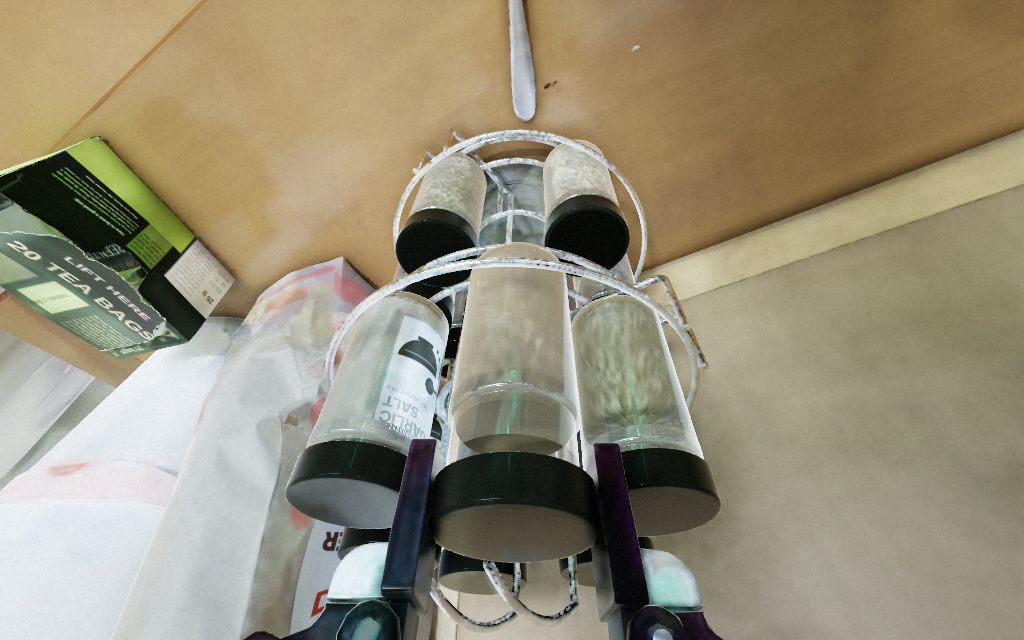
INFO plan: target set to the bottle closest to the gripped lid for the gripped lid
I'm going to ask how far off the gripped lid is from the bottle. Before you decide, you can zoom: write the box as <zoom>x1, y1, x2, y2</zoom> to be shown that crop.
<zoom>380, 330, 610, 560</zoom>
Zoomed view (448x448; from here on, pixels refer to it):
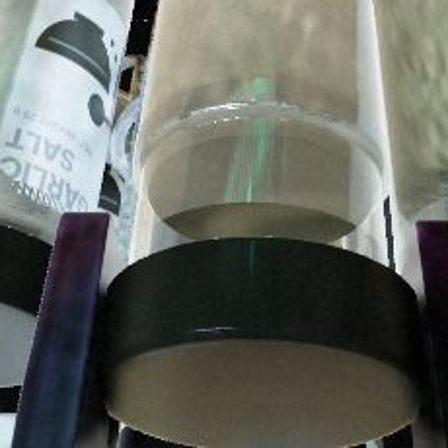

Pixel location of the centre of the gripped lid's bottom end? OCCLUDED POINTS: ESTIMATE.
(261, 312)

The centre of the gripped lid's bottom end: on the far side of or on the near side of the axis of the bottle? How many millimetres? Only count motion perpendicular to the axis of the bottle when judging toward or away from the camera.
Near side, 2.2 mm

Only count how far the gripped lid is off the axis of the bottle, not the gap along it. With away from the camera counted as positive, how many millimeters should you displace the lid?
2.2 mm

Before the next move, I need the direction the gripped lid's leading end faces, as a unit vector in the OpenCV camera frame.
[0.03, -0.70, 0.71]

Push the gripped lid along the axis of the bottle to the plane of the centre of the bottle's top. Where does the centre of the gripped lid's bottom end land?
(264, 193)

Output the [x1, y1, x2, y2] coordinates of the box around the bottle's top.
[147, 134, 373, 254]

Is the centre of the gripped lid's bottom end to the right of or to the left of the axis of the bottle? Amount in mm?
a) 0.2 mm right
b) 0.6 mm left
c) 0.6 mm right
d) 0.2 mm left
c

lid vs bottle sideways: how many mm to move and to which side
0.6 mm, left

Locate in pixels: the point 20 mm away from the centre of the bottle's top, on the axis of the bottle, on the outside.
(257, 322)

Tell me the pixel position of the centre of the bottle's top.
(260, 200)

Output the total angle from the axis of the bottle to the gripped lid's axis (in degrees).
0 deg
